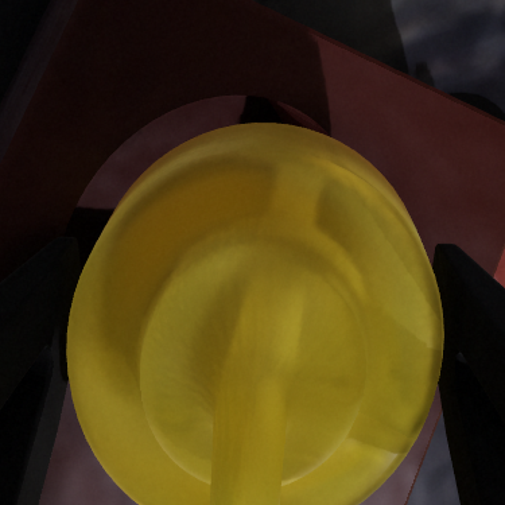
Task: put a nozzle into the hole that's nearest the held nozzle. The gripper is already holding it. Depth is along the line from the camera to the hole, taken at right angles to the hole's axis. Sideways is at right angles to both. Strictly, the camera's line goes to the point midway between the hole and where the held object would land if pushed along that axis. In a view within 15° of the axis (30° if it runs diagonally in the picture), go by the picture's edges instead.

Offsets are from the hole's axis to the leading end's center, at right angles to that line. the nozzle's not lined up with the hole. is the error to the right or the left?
to the right
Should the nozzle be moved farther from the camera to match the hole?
No
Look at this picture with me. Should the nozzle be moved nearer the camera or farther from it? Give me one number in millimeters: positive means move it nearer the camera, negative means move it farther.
+1.8 mm
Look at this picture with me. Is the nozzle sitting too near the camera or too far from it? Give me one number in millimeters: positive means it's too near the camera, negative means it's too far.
-1.8 mm
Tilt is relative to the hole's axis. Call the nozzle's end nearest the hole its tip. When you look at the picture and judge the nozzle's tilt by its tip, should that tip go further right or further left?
The tip should go further left.
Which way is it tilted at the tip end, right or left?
right
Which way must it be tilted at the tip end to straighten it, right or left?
left
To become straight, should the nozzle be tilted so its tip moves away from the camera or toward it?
It should be tilted so its tip moves toward the camera.
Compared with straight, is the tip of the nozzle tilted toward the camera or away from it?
The tip is tilted 14° away from the camera.
